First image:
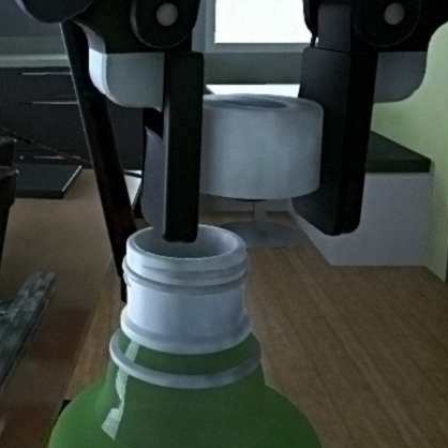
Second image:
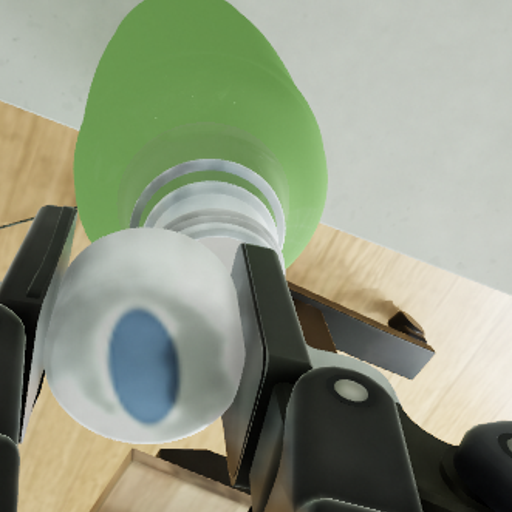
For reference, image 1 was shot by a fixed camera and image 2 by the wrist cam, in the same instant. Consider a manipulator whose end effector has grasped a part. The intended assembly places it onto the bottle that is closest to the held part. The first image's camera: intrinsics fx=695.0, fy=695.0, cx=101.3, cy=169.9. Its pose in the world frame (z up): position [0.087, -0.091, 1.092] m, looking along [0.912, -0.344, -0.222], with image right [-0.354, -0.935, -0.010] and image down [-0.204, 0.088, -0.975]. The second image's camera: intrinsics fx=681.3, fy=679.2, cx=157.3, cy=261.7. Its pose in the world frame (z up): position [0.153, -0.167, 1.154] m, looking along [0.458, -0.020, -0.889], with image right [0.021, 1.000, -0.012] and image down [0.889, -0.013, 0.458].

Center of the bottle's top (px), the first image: [185, 240]
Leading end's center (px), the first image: [246, 180]
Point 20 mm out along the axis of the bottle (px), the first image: [187, 150]
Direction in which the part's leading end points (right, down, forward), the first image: [0.00, 0.97, 0.23]
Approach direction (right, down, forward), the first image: [0.01, 0.97, 0.22]
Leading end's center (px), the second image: [147, 309]
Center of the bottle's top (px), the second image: [215, 290]
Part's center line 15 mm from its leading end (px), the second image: [144, 361]
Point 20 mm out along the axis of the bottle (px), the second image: [223, 352]
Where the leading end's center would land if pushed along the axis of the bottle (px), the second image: [149, 272]
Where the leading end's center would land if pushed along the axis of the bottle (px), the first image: [243, 238]
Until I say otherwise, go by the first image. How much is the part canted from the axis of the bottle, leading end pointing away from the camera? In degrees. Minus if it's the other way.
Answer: 1
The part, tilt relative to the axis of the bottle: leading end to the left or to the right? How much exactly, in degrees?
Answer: Left, 1°
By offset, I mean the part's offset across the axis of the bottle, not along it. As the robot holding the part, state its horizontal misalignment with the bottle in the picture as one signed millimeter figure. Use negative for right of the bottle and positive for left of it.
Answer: -12.6 mm
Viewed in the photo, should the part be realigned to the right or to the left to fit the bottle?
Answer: Left
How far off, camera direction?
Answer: 2.6 mm too far from the camera.
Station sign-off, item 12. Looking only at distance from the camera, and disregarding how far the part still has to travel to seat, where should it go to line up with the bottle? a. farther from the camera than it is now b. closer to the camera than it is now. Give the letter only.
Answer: b
